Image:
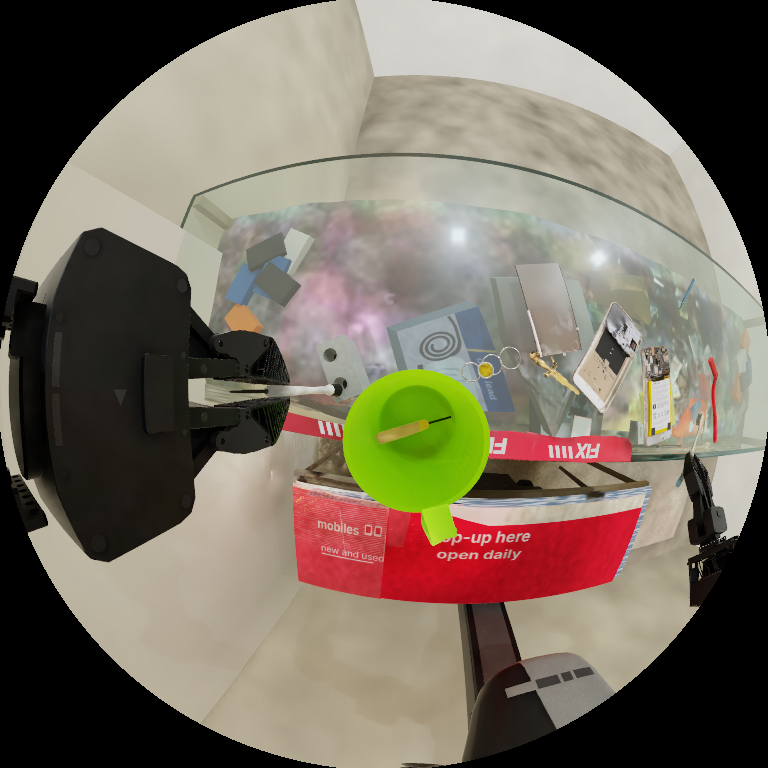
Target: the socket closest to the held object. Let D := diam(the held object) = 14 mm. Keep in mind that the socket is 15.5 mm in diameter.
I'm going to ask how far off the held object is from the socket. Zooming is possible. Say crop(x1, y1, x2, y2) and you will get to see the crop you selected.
crop(280, 330, 380, 430)
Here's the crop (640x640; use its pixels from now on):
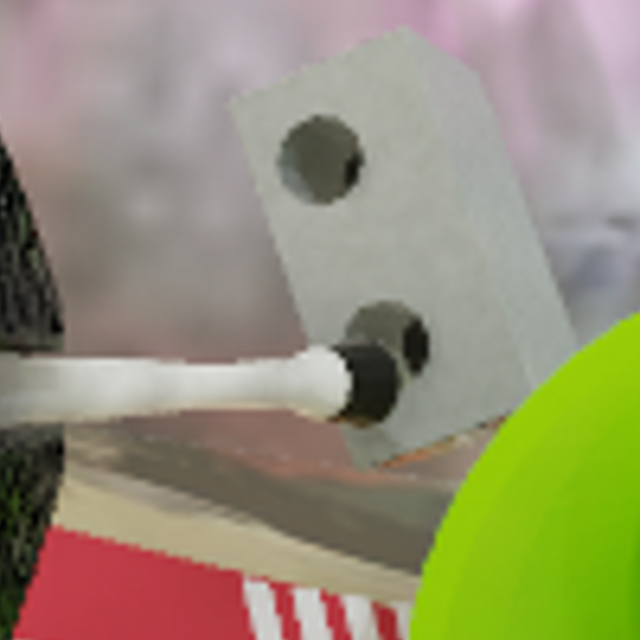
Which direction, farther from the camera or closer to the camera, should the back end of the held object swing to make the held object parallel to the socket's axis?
Closer
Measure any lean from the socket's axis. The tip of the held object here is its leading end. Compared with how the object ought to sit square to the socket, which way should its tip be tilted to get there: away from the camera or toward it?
Away from the camera
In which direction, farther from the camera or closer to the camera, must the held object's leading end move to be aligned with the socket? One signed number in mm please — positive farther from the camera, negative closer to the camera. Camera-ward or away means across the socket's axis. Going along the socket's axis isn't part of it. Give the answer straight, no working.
+2.2
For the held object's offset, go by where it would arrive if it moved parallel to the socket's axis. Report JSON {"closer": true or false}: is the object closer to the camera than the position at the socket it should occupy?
{"closer": true}
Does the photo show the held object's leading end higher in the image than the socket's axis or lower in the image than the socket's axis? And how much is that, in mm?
5.9 mm lower
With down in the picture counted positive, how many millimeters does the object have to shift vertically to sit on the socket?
-5.9 mm
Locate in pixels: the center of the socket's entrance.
(385, 346)
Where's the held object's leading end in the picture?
(366, 382)
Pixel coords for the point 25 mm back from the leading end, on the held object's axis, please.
(273, 384)
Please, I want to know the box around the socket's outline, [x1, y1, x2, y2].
[341, 300, 429, 393]
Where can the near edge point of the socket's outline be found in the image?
(429, 345)
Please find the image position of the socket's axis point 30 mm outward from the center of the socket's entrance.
(326, 346)
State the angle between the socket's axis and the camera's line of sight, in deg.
17
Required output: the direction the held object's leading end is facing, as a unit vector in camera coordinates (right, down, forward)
[0.39, 0.01, 0.92]
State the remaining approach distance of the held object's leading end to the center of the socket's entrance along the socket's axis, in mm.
Can't tell exactly at this size: roughly 2 to 32 mm. A closer look would help.
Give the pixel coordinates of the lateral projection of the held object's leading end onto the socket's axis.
(352, 346)
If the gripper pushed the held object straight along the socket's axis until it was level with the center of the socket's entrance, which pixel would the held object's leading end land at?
(397, 381)
